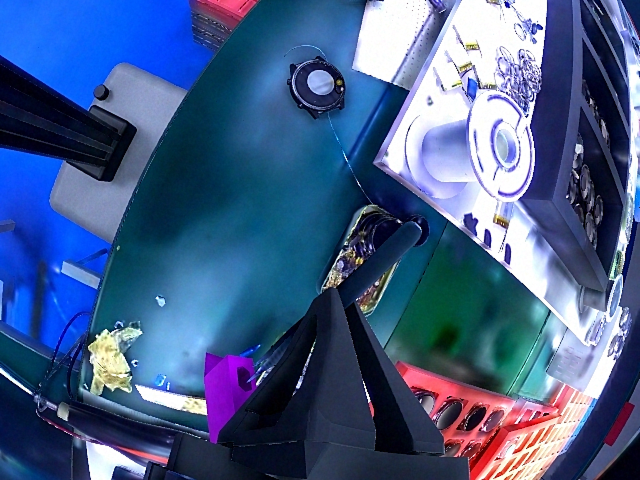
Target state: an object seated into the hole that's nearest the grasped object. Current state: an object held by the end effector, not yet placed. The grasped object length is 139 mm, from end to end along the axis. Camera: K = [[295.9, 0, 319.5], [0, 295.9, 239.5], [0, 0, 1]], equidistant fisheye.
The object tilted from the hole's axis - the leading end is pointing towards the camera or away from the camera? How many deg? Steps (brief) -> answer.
If it were straight, the object would be seen about 38° from end-on
It's seen about 35° from end-on
Its back end leans 38 - 35 = 3° towards the camera, so its leading end points away from the camera
Answer: away, 3°
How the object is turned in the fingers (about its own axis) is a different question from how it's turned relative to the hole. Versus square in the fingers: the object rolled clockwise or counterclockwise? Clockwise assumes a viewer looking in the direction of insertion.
clockwise
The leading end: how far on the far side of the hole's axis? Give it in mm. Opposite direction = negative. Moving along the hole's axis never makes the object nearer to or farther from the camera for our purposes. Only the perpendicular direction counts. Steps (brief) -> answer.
Leading end at (249, 374), hole at (244, 378)
Gap along the axis ≈ 5.6 mm
Pushed straight in, it lands at (245, 377)
Its miss has a component of 2.2 px away from the camera
Scale that way ≈ 1.18 px/mm
Offset = 2.2 / 1.18 = 1.9 mm
Answer: 1.9
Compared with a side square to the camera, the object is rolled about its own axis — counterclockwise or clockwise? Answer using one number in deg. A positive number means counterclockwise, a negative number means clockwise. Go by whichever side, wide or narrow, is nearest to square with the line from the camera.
24
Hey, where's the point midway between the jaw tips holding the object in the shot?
(334, 298)
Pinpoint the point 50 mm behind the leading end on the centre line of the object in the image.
(291, 340)
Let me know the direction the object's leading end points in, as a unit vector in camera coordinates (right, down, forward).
[-0.60, 0.66, 0.45]
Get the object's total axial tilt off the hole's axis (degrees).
2°
